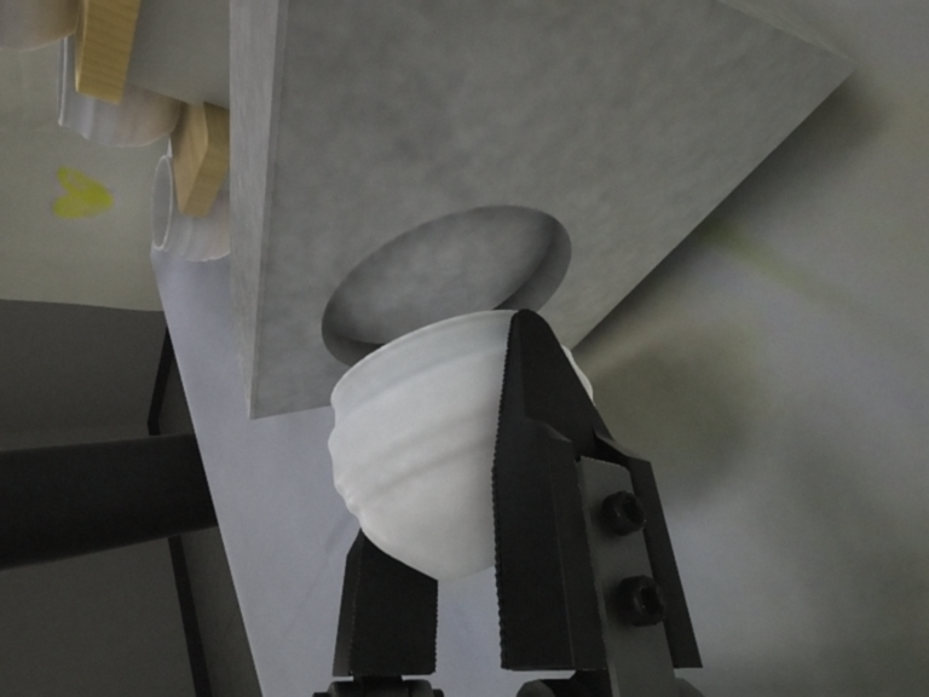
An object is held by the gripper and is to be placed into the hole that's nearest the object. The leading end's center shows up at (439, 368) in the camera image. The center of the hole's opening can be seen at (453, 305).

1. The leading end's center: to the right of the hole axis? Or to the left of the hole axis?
Left

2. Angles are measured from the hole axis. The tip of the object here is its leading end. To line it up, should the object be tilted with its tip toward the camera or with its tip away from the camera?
Tilt it 4° with its tip away from the camera.

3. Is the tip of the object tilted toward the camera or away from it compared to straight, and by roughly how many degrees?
Toward the camera, 4°

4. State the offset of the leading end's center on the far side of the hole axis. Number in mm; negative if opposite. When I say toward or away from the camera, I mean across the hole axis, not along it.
6.6

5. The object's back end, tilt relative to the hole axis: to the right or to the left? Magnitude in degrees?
Left, 1°

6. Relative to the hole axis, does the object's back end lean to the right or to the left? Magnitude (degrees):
Left, 1°
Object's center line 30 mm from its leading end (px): (485, 485)
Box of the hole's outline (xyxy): [321, 205, 571, 372]
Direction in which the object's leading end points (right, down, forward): [-0.36, -0.86, 0.36]
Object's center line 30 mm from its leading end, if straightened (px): (486, 484)
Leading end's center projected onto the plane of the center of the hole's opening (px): (424, 331)
